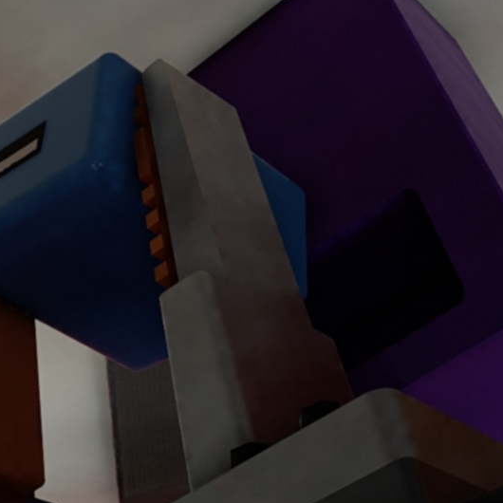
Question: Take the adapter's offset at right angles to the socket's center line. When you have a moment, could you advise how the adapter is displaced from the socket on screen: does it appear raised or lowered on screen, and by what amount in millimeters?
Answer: Lowered, 7 mm

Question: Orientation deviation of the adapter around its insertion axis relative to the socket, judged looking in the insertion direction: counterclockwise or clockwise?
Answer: clockwise

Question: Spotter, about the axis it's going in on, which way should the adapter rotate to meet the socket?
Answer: Counterclockwise

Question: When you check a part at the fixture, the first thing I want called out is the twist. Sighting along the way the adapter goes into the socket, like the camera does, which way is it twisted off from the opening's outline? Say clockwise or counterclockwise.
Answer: clockwise

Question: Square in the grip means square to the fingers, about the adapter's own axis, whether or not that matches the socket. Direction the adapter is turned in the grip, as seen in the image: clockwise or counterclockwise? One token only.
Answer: clockwise

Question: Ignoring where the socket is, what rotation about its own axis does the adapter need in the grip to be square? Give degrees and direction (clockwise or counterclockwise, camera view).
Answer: 11° counterclockwise

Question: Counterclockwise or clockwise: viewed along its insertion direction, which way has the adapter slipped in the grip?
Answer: It has slipped clockwise in the grip.

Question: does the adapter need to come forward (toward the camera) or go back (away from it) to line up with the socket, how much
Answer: forward, 11 mm

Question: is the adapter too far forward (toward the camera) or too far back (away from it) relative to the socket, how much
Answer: too far back, 11 mm

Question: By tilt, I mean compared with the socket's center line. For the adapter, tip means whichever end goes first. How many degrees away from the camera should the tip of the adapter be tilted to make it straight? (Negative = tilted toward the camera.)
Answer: 8°
